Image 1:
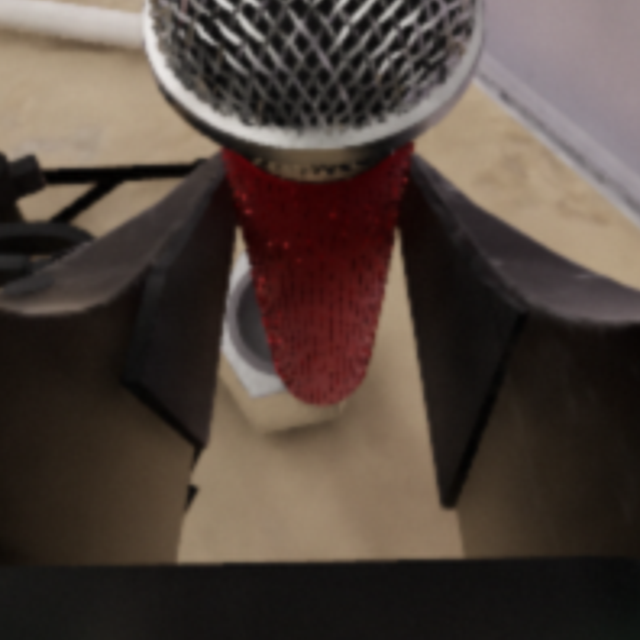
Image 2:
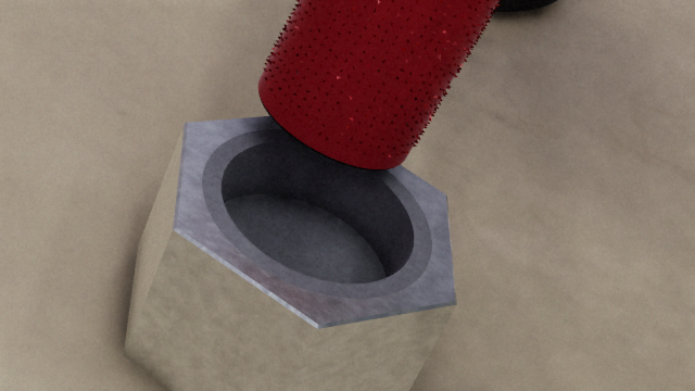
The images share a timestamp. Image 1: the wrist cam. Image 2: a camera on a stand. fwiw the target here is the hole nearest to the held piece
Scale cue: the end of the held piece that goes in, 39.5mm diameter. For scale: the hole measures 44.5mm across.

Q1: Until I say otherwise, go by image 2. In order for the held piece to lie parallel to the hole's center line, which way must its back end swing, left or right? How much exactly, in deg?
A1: 4° left
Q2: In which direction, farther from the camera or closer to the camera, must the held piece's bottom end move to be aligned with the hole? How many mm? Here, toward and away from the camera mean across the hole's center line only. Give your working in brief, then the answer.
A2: Image 2: leading end at (332, 120), hole at (319, 209)
Image 1: leading end at (322, 351), hole at (287, 310)
Let g be the gap along the axis, d the offset away from image 2's camera, and s the offset to the right in image 2
s ≈ -5.7 mm
In image 2 it looks 19.7 mm out along the axis: 0.79 g + 0.61 d + 0.01 s = 19.7
In image 1 it looks -16.2 mm out along the axis: 0.43 g - 0.86 d - 0.28 s = -16.2
Solving: g = 6.5 mm, d = 24.0 mm
=> 24.0 mm closer
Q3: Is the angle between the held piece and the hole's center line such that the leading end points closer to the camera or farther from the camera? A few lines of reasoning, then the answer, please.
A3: If it were straight, the held piece would be seen about 56° from end-on
It's seen about 64° from end-on
Its back end leans 64 - 56 = 8° farther from the camera, so its leading end points closer to the camera
=> Closer
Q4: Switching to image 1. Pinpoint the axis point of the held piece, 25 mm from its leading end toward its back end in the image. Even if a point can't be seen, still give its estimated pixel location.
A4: (321, 334)
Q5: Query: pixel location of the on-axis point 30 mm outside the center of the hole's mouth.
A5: (285, 275)
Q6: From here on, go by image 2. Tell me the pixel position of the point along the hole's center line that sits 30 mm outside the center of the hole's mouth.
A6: (367, 105)
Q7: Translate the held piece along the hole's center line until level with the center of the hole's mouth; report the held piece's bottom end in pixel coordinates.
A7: (322, 141)
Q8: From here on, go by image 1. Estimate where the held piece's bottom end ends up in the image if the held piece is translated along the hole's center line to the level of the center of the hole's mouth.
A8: (321, 358)
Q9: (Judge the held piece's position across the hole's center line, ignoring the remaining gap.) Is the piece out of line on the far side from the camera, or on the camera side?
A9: On the camera side, 20.4 mm.
